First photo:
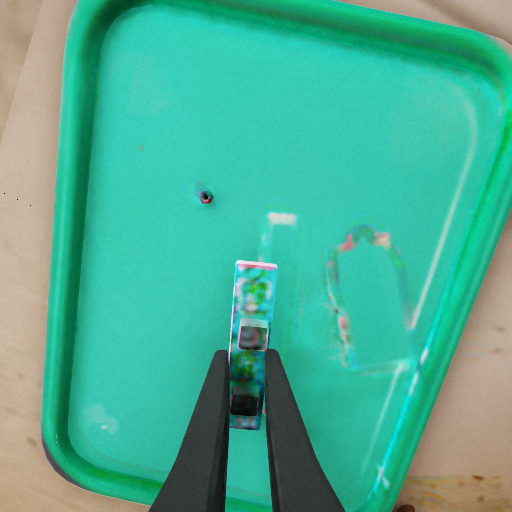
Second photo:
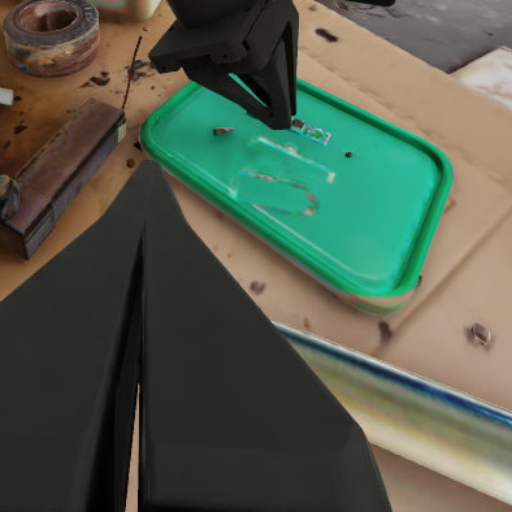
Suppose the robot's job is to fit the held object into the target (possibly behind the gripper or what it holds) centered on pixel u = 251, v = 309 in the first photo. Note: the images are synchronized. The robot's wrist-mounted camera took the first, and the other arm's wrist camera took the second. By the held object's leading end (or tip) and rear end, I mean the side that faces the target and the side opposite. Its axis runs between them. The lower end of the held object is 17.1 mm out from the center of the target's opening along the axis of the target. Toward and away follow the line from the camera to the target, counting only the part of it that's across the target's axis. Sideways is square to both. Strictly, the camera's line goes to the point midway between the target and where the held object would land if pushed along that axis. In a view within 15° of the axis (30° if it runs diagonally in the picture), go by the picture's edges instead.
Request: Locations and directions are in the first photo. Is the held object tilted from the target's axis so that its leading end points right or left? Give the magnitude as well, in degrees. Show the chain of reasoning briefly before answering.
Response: Leading end at (249, 350)
10 mm back along its center line: (249, 371)
If it were straight, that would be at (246, 369)
The difference has a component of 3.4 px right
At about 3.67 px/mm, that's 3.4 / 3.67 = 0.9 mm
Its rear end leans asin(0.9 / 10) = 5° that way, so its leading end points left
Final answer: 5 degrees left

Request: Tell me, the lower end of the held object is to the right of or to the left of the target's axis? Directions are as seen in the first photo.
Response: right

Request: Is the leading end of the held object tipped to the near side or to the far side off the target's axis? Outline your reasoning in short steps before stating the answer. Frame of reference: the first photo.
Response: Leading end at (249, 350)
10 mm back along its center line: (249, 371)
If it were straight, that would be at (246, 369)
The difference has a component of 2.4 px to the far side
At about 3.27 px/mm, that's 2.4 / 3.27 = 0.7 mm
Its rear end leans asin(0.7 / 10) = 4° that way, so its leading end points to the near side
Final answer: near side

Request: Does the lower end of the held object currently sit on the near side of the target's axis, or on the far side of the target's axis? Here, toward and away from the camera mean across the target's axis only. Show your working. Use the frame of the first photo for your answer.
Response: The first photo: leading end at (249, 350), target at (251, 309)
The second photo: leading end at (286, 124), target at (291, 144)
Let g be the gap along the axis, d the offset away from the first photo's camera, and s the offset to the right in the first photo
s ≈ 1.4 mm
In the first photo it looks 12.3 mm out along the axis: 0.38 g + 0.92 d - 0.01 s = 12.3
In the second photo it looks 11.9 mm out along the axis: 0.7 g + 0.16 d - 0.7 s = 11.9
Solving: g = 16.9 mm, d = 6.4 mm
Final answer: far side

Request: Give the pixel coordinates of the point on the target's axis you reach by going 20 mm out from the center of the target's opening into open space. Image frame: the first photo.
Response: (246, 335)

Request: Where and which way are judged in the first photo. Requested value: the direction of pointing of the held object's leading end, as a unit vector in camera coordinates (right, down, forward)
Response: [-0.02, -0.31, 0.95]

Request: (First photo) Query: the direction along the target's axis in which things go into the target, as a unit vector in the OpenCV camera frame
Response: [0.06, -0.23, 0.97]

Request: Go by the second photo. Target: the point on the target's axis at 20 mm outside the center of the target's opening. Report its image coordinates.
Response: (296, 125)

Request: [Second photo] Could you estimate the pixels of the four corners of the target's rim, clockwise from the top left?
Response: (138, 132), (234, 51), (449, 157), (390, 308)

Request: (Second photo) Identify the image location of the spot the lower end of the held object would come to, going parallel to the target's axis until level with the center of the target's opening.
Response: (282, 141)

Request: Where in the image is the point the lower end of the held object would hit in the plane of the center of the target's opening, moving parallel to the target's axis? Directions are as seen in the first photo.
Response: (252, 326)

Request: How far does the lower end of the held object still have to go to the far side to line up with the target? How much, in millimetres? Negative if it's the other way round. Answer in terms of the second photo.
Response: -0.1
